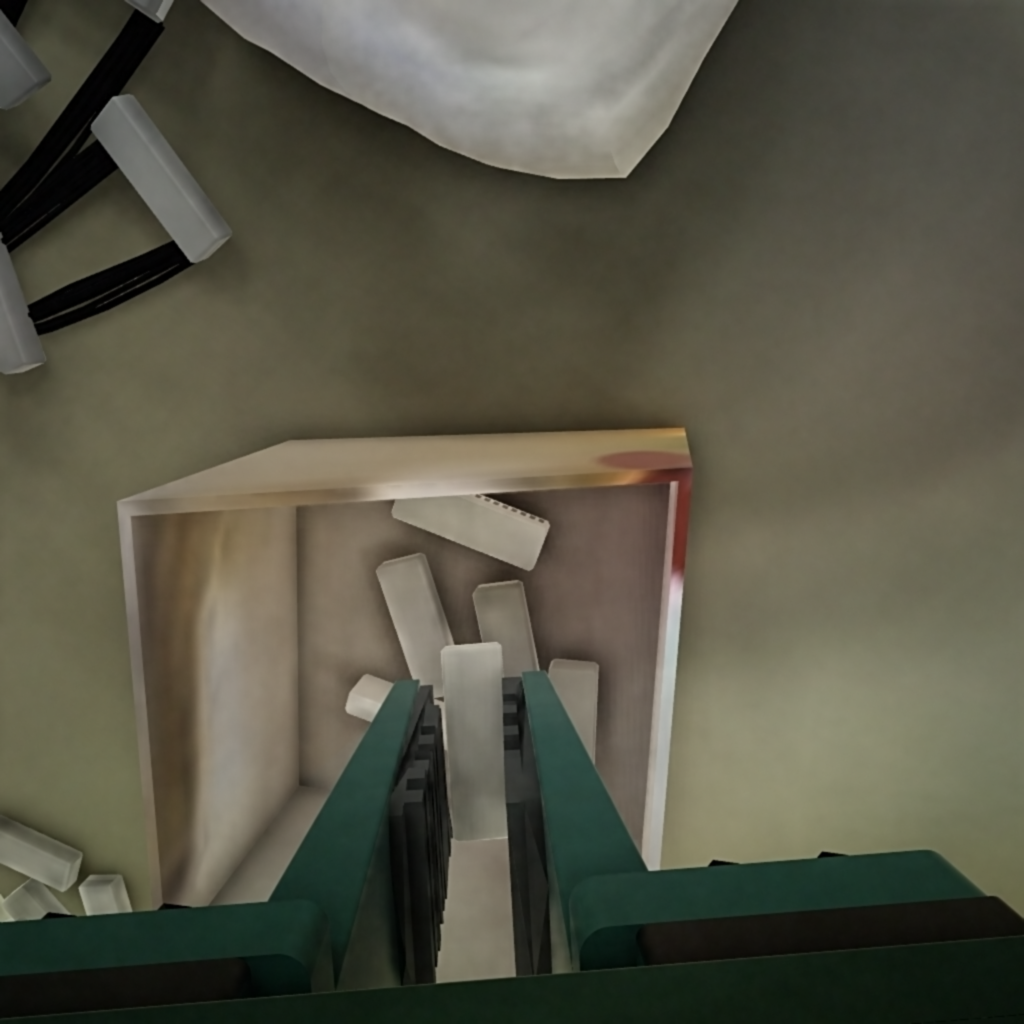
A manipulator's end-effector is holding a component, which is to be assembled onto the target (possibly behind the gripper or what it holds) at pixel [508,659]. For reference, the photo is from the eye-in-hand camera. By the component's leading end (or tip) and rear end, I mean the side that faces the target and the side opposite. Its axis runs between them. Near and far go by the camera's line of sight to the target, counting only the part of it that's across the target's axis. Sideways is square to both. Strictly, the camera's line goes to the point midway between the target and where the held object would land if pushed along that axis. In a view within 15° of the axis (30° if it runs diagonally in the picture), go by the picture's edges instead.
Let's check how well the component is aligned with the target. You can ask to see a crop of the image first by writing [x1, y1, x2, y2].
[330, 490, 730, 890]
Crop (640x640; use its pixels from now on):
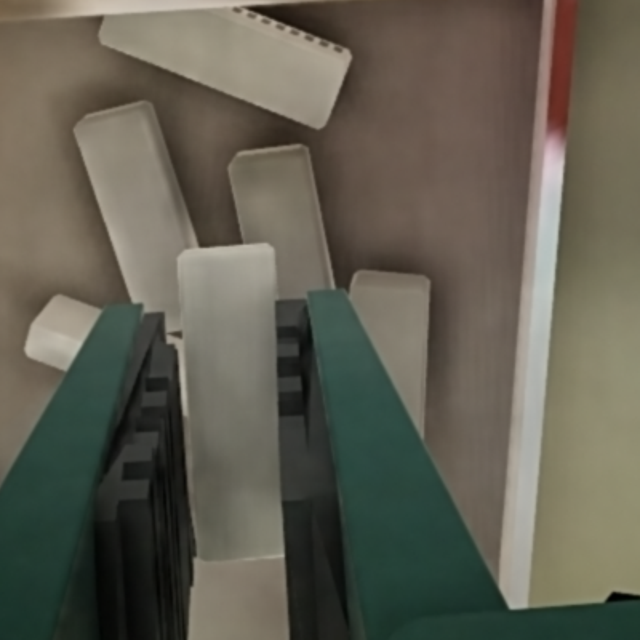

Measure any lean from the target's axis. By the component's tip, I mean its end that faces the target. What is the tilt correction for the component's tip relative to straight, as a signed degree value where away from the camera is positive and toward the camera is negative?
-24°

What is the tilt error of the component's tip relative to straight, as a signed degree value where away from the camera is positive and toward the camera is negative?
+24°

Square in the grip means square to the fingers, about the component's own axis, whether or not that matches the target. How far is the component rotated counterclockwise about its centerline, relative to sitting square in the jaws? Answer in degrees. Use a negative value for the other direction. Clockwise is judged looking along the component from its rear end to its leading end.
1

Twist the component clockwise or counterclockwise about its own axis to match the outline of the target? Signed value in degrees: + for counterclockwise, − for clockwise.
5

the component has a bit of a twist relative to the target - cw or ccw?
cw

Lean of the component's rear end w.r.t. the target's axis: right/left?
Right

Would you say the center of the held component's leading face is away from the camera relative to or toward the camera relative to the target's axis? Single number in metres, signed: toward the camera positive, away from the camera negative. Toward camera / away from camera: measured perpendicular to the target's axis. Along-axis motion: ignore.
0.0012

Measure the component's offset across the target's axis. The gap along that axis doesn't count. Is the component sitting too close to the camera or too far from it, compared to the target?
Too close
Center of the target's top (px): (285, 271)
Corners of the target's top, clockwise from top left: (224, 164), (301, 154), (345, 376), (270, 383)
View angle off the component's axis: 9°
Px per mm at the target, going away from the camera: 6.7
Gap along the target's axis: 0.0342 m
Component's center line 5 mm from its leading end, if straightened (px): (227, 418)
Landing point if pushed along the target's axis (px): (292, 265)
